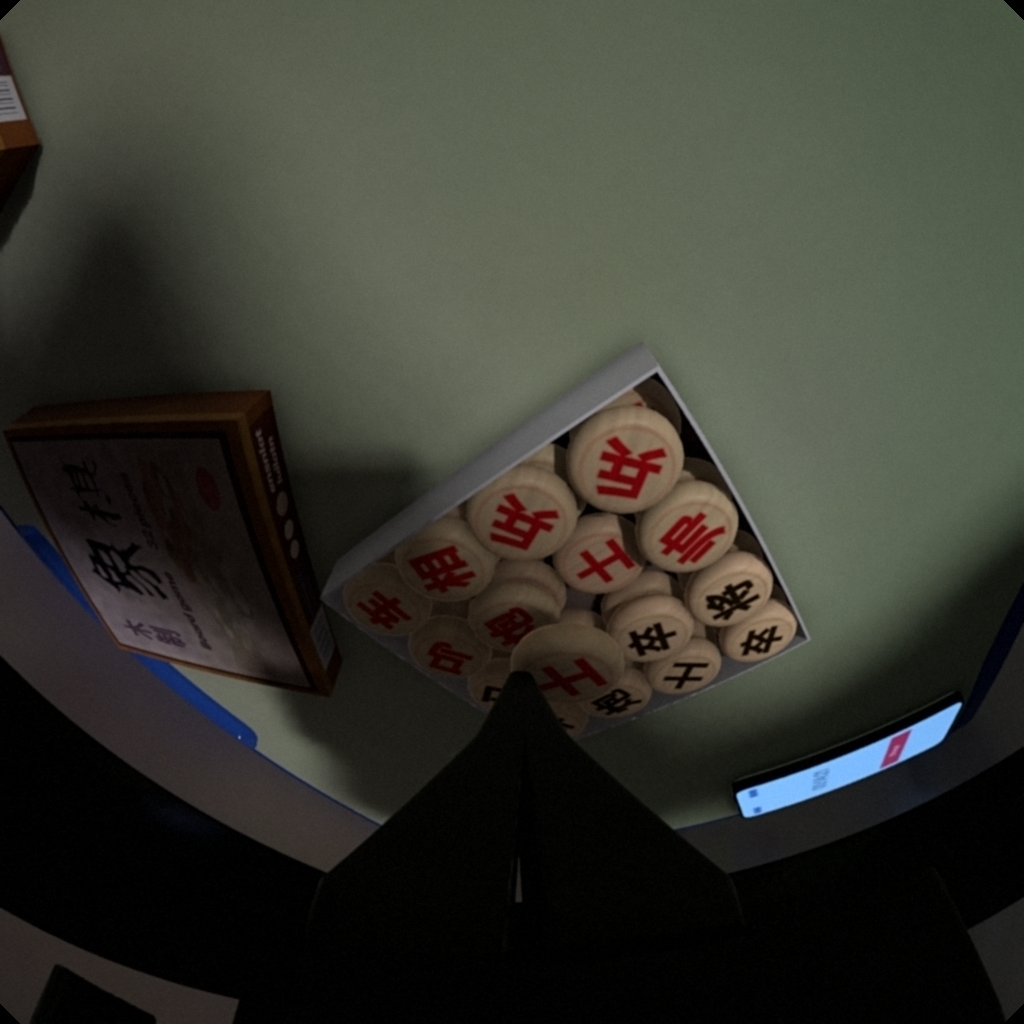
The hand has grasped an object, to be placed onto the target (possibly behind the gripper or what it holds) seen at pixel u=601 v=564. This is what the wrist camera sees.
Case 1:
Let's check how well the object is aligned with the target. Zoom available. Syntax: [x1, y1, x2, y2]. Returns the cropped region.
[470, 460, 720, 710]
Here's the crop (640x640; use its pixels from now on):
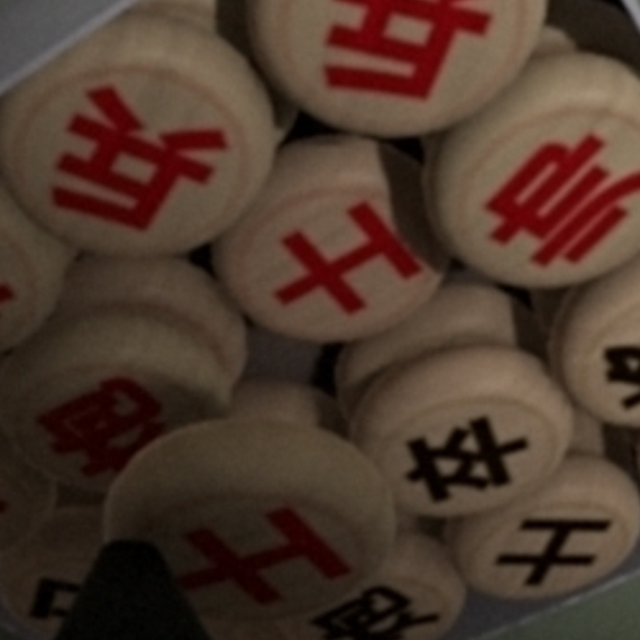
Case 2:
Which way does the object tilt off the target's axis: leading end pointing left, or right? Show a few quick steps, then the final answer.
Leading end at (250, 492)
10 mm back along its center line: (248, 581)
If it were straight, that would be at (252, 579)
The difference has a component of 4.5 px left
At about 11.2 px/mm, that's 4.5 / 11.2 = 0.4 mm
Its tail end leans asin(0.4 / 10) = 2° that way, so its leading end points right
=> right
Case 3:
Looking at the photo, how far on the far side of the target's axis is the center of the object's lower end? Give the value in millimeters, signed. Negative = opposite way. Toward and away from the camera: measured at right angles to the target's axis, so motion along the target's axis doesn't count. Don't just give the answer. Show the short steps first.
Leading end at (250, 492), target at (336, 267)
Gap along the axis ≈ 26.4 mm
Pushed straight on, it lands at (242, 299)
Its miss has a component of 23.8 px to the far side
Scale that way ≈ 6.71 px/mm
Offset = 23.8 / 6.71 = 3.5 mm
=> 3.5
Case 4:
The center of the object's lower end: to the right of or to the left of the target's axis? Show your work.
Leading end at (250, 492), target at (336, 267)
Gap along the axis ≈ 26.4 mm
Pushed straight on, it lands at (242, 299)
Its miss has a component of 96.1 px left
Scale that way ≈ 9.23 px/mm
Offset = 96.1 / 9.23 = 10.4 mm
=> left
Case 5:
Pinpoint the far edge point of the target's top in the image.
(340, 347)
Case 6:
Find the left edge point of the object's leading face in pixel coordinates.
(117, 496)
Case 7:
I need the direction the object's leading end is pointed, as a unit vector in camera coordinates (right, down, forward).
[0.09, -0.61, 0.79]
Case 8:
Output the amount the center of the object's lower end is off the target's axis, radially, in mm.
11.0 mm
